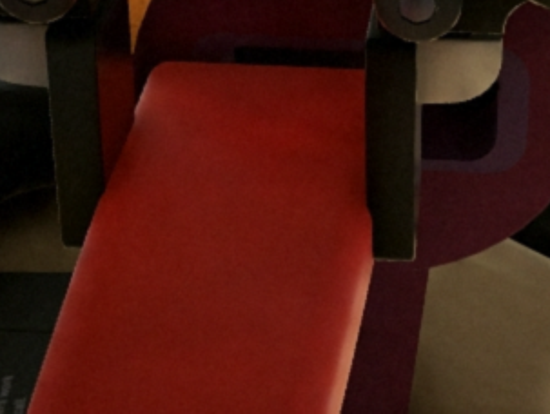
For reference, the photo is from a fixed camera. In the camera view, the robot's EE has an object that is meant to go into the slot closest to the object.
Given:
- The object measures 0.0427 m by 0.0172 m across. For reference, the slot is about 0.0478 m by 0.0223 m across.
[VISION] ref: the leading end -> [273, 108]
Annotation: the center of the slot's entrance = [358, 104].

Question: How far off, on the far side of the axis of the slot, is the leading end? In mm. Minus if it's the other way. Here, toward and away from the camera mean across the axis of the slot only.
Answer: 3.3
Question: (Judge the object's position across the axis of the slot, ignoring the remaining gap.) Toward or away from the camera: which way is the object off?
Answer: Away from the camera
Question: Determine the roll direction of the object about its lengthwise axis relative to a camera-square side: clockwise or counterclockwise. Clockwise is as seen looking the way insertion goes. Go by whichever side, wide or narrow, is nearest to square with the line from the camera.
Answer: Counterclockwise
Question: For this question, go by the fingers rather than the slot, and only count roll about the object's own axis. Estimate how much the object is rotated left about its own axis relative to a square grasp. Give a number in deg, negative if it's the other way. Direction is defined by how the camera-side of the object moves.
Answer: 0
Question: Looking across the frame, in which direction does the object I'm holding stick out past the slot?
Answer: To the left.
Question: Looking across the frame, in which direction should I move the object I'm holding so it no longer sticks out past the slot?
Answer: To the right.
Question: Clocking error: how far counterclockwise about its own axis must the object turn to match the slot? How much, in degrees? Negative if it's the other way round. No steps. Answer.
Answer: 0
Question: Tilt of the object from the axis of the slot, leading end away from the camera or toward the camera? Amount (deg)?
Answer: 8 degrees away
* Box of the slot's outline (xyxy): [218, 46, 498, 160]
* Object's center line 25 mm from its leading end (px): [249, 186]
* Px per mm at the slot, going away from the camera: 4.7
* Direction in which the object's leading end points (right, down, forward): [0.08, -0.40, 0.91]
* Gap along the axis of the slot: 1.7 mm
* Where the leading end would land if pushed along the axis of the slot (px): [274, 103]
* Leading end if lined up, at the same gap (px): [357, 110]
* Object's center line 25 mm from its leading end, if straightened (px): [249, 205]
